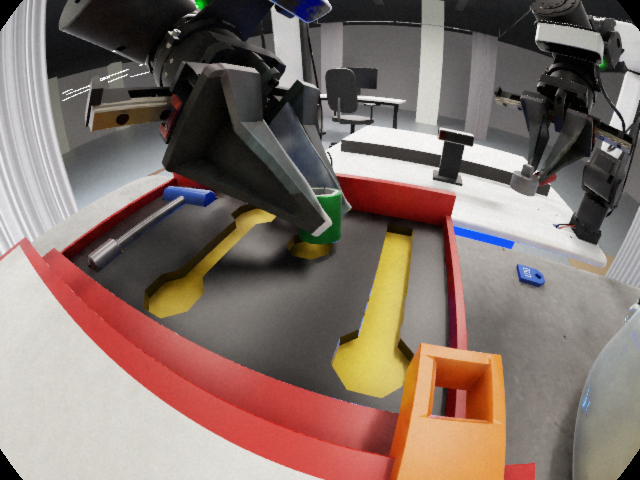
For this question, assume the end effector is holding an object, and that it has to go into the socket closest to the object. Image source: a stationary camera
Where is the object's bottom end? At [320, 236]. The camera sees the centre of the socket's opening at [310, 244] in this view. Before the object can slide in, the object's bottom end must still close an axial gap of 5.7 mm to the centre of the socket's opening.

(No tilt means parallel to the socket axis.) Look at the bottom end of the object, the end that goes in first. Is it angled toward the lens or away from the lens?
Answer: toward
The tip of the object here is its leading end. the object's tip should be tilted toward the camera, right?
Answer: no
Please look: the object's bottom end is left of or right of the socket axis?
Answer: right
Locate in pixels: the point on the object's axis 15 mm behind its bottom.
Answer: [320, 208]
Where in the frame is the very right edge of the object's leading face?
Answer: [340, 235]
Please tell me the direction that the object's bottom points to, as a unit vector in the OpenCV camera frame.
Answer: [0.00, 0.92, 0.40]
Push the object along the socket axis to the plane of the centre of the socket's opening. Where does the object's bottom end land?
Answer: [320, 245]
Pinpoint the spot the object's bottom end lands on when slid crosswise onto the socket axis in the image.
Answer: [309, 235]
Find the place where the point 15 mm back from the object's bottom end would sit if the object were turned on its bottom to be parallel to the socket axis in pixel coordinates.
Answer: [320, 211]
